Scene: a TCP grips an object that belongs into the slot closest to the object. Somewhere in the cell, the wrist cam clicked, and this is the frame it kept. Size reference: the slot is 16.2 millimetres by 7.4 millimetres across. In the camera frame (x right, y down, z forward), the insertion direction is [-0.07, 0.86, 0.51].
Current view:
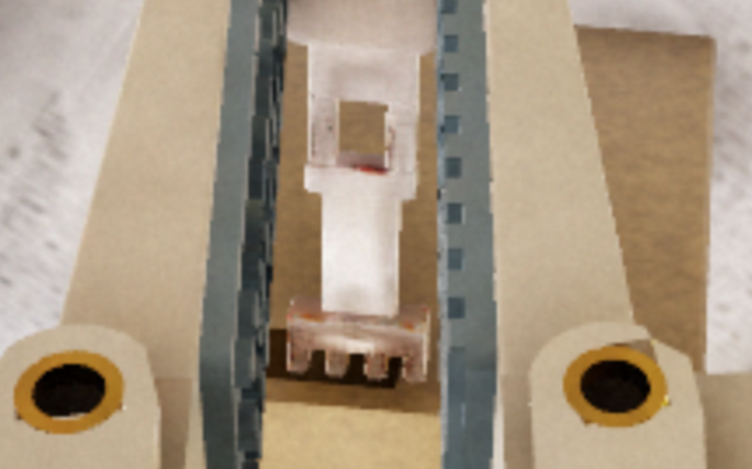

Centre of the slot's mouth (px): x=313, y=356
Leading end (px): x=357, y=367
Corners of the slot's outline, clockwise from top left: x=234, y=324, x=406, y=339, x=395, y=389, x=218, y=374
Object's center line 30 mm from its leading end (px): x=362, y=88
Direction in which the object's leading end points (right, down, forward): [-0.08, 0.86, 0.51]
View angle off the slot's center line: 51.6 deg
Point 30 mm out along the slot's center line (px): x=313, y=79

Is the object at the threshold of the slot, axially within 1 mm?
Yes
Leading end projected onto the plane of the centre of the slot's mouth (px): x=357, y=372
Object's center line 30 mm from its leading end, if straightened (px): x=360, y=88

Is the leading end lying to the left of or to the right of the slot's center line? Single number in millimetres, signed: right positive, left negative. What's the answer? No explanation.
+4

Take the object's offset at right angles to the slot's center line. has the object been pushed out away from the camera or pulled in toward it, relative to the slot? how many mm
pulled in toward the camera, 2 mm

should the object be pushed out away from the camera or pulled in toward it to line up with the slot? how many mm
pushed out away from the camera, 2 mm
